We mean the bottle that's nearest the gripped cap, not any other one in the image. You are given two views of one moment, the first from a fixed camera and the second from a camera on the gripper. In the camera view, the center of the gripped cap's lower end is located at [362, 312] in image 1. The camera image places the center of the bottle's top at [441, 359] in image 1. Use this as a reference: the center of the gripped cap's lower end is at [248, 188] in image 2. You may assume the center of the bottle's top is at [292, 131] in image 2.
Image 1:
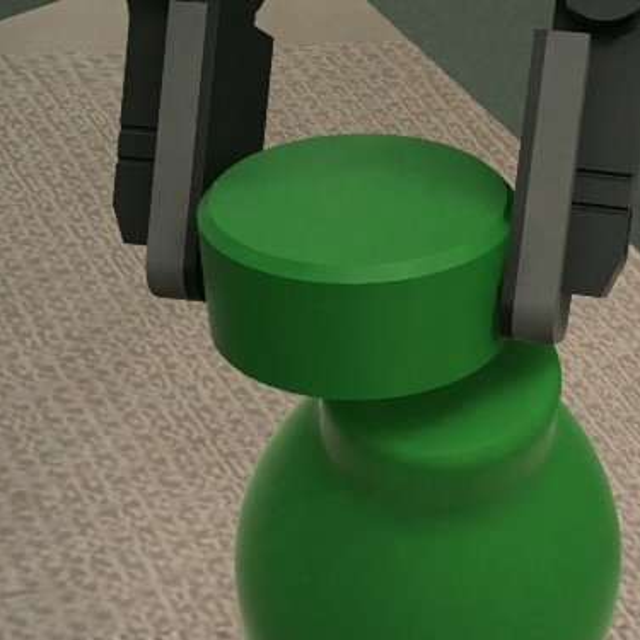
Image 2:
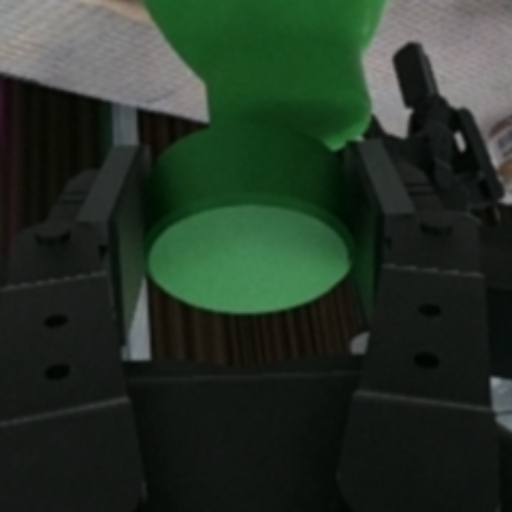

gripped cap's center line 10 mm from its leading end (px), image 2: [248, 229]
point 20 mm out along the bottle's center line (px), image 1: [448, 260]
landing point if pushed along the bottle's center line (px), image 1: [362, 360]

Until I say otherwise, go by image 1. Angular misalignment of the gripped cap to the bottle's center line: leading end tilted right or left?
right
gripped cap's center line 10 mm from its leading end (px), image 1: [360, 246]

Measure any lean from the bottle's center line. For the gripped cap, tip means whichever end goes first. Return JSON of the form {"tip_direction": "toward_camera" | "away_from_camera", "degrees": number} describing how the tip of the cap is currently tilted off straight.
{"tip_direction": "toward_camera", "degrees": 18}

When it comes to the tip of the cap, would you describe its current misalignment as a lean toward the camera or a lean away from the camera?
Toward
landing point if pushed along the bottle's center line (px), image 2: [242, 142]
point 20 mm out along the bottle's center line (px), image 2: [307, 225]

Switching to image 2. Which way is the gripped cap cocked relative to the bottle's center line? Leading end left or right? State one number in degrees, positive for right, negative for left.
5

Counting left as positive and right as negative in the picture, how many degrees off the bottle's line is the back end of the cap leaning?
5°
